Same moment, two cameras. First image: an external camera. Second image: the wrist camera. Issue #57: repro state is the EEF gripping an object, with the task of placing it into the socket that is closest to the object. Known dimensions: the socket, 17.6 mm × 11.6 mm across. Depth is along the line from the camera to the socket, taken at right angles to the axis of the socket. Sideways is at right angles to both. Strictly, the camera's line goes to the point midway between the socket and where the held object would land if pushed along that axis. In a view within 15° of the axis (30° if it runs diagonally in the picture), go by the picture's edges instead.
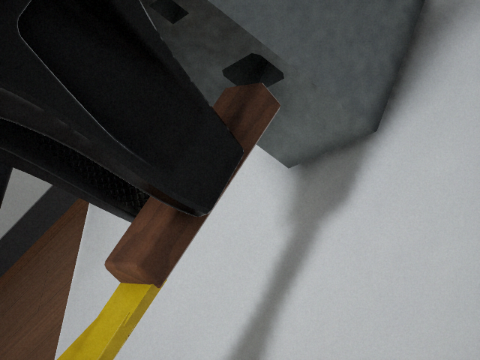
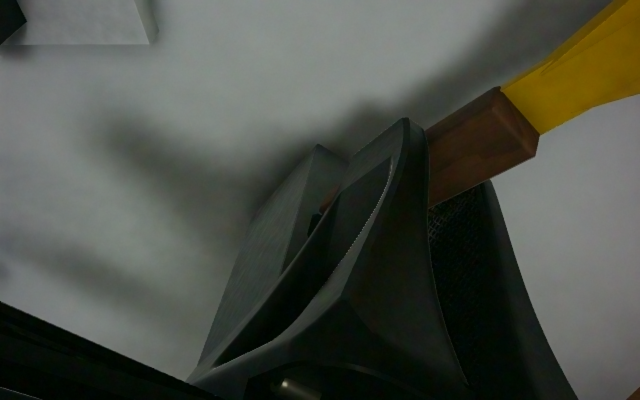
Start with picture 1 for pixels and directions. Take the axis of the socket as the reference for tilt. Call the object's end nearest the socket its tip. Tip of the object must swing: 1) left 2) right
1
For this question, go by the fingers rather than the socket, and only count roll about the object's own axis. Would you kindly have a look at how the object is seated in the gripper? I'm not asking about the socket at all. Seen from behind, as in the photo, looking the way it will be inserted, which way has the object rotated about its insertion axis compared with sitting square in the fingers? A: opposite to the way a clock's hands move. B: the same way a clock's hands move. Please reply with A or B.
B
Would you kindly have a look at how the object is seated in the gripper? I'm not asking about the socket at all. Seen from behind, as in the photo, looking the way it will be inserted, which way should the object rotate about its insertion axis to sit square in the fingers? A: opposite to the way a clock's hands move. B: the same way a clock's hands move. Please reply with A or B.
A
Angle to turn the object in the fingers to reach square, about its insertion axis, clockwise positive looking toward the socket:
-12°
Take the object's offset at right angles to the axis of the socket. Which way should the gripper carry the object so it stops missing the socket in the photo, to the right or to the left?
It should carry it to the left.
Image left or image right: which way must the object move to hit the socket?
Image left
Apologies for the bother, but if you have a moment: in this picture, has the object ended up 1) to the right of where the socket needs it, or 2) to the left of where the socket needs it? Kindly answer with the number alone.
1
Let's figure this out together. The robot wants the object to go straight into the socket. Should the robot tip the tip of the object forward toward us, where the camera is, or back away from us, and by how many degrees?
Back away from us, 4 degrees.
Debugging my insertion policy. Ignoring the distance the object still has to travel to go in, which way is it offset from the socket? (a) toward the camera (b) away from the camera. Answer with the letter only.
a
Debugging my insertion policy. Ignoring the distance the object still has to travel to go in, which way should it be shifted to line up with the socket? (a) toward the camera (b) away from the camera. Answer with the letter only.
b
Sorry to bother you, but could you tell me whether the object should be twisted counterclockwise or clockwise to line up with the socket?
Counterclockwise
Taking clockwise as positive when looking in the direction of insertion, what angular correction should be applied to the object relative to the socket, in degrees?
-10°
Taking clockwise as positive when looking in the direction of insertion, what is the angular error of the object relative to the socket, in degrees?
10°
